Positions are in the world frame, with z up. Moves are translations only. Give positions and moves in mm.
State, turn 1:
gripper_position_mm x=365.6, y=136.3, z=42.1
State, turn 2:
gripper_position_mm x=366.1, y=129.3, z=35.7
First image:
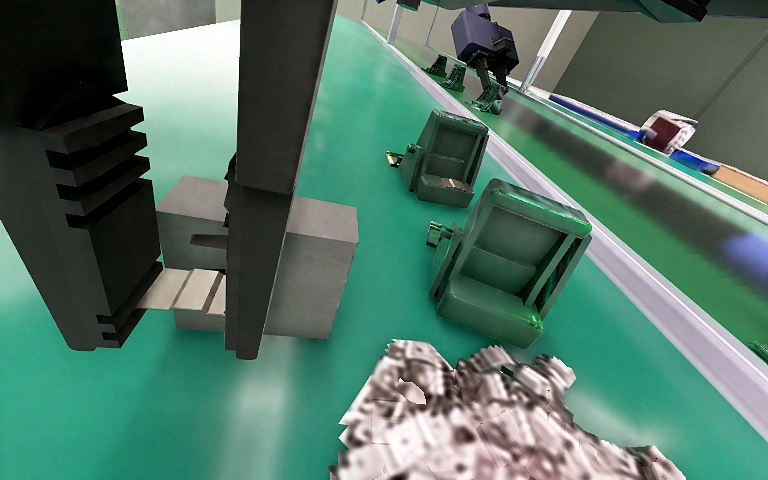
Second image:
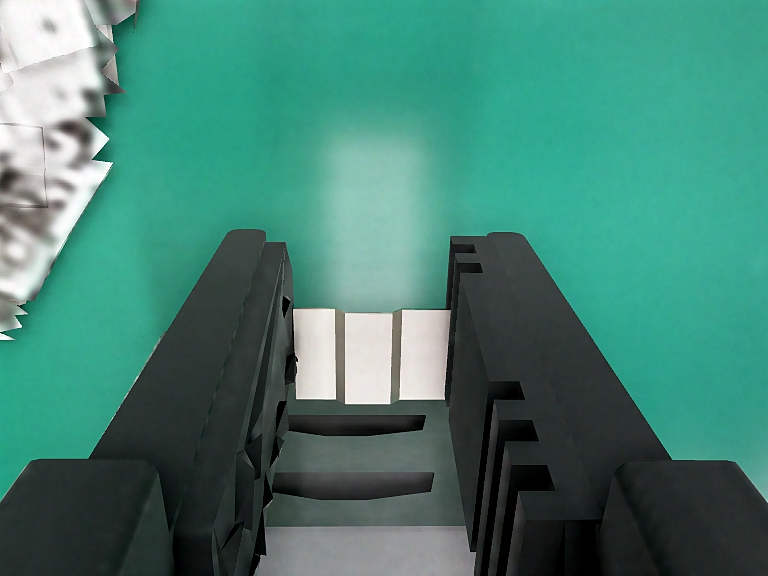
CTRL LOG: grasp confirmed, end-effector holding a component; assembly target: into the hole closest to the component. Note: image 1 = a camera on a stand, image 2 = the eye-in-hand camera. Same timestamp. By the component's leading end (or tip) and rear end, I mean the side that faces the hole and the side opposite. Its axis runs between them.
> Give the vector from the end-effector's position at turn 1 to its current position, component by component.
x=0.5, y=-7.0, z=-6.4

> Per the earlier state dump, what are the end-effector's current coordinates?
x=366.1, y=129.3, z=35.7

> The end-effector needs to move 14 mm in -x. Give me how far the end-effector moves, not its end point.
x=-14.0, y=0.0, z=0.0
